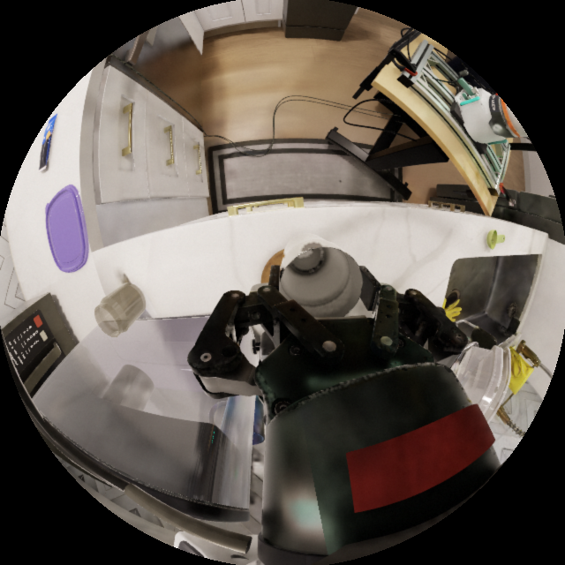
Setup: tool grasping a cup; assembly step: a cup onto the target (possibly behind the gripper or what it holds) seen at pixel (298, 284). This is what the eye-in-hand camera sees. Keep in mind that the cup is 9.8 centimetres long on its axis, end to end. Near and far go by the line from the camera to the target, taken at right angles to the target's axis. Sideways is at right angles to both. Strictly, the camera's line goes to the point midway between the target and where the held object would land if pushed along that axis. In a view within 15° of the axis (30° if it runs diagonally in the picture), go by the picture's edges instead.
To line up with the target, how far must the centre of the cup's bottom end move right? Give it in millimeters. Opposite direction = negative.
-21.8
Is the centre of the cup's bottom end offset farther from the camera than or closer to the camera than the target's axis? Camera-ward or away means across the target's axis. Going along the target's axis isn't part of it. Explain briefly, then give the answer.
Leading end at x=305, y=254, target at x=298, y=284
Gap along the axis ≈ 3.4 mm
Pushed straight on, it lands at x=305, y=253
Its miss has a component of 26.4 px closer to the camera
Scale that way ≈ 0.73 px/mm
Offset = 26.4 / 0.73 = 36.2 mm
Answer: closer
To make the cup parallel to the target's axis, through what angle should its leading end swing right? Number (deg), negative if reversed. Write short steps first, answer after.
Leading end at x=305, y=254
50 mm back along its center line: x=312, y=268
If it were straight, that would be at x=313, y=267
The difference has a component of 0.8 px left
At about 1.0 px/mm, that's 0.8 / 1.0 = 0.8 mm
Its tail end leans asin(0.8 / 50) = 1° that way, so its leading end points right
Answer: -1
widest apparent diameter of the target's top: 74 px
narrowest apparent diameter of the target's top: 68 px
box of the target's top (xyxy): [261, 247, 335, 316]
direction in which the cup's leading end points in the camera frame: [-0.02, -0.40, 0.91]
